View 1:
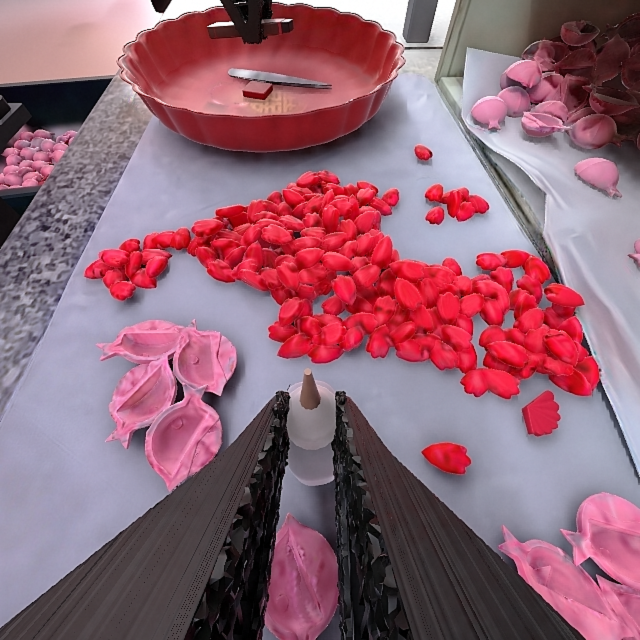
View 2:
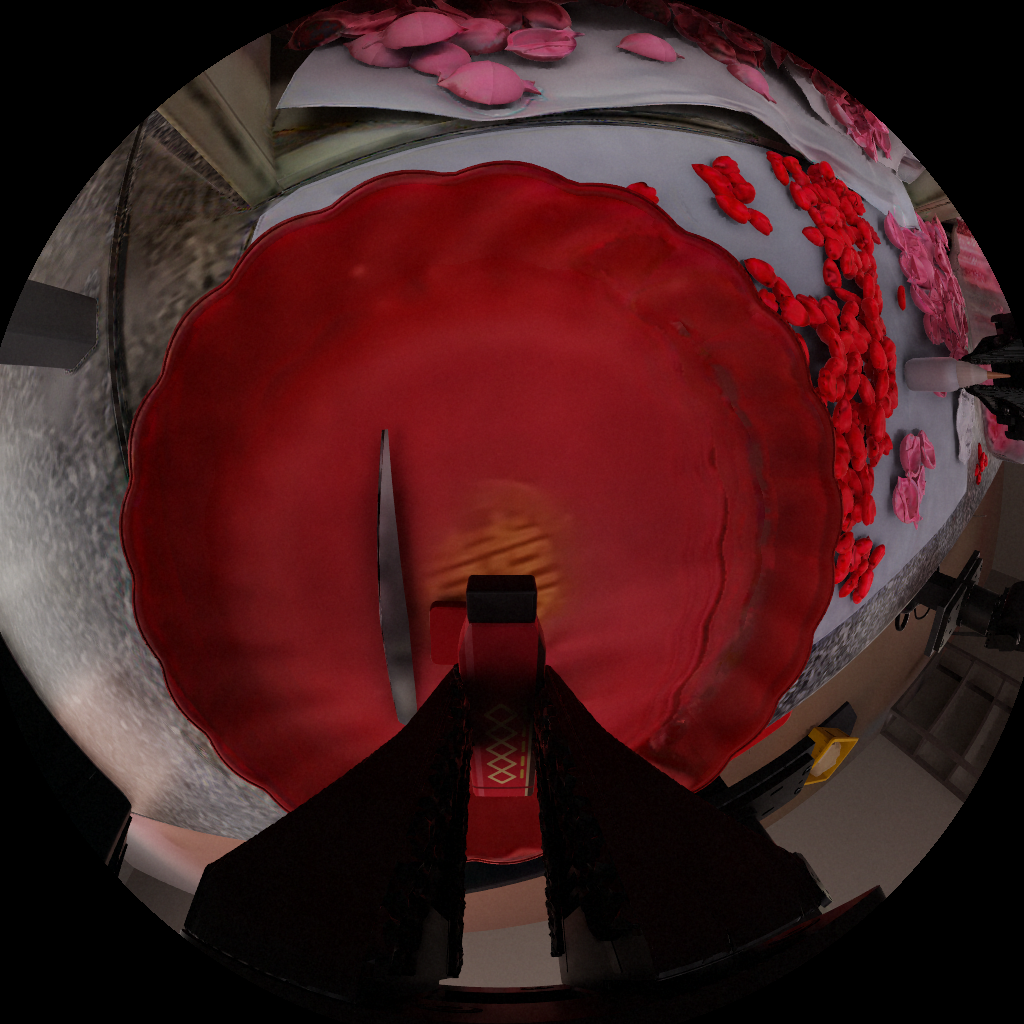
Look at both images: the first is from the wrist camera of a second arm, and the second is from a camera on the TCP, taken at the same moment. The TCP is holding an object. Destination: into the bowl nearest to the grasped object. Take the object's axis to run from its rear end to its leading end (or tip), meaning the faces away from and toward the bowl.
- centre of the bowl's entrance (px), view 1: x=265, y=47
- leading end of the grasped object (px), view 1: x=252, y=35
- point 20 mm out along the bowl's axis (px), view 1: x=261, y=17
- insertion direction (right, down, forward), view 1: [-0.01, 0.52, 0.86]
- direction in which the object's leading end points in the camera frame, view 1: [0.08, 0.61, 0.78]
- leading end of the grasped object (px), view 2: x=502, y=701
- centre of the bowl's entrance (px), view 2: x=511, y=647
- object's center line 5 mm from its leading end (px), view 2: x=502, y=715
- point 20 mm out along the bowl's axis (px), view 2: x=523, y=696
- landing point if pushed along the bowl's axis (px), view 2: x=500, y=686
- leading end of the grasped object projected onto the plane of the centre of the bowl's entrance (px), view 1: x=253, y=44
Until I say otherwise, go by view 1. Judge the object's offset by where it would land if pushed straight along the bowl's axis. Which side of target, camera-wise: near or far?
Far.
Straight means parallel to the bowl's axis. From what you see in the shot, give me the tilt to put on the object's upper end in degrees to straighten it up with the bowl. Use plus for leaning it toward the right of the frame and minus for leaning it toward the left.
4°
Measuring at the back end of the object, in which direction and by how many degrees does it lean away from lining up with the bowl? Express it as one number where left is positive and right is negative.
+4°
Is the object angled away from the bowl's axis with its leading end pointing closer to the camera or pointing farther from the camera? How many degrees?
closer, 8 degrees
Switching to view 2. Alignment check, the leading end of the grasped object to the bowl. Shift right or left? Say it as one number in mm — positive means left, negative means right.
-5.0
